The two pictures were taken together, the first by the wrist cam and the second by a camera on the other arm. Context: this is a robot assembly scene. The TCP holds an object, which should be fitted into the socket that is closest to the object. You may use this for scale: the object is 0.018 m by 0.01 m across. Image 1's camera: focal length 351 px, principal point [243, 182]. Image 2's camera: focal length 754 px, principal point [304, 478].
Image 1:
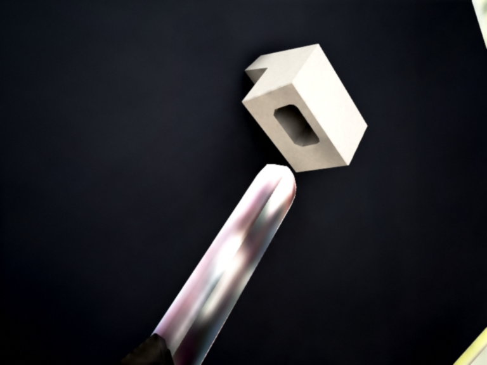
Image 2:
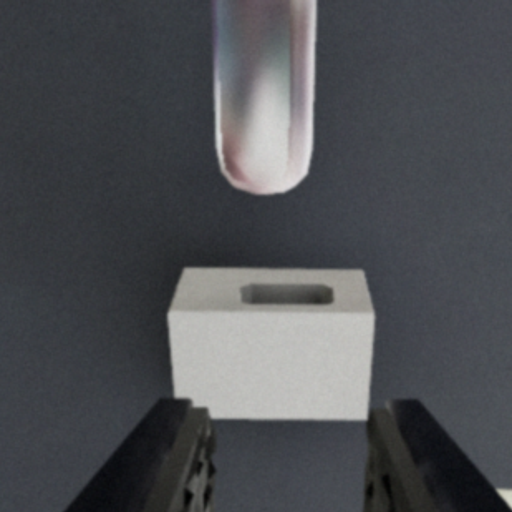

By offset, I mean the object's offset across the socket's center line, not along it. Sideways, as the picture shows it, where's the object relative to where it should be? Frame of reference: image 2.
Too far left
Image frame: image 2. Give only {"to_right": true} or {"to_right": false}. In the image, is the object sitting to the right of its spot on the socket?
{"to_right": false}
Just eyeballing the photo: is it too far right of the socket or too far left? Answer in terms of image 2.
It's too far left.
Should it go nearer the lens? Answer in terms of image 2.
No
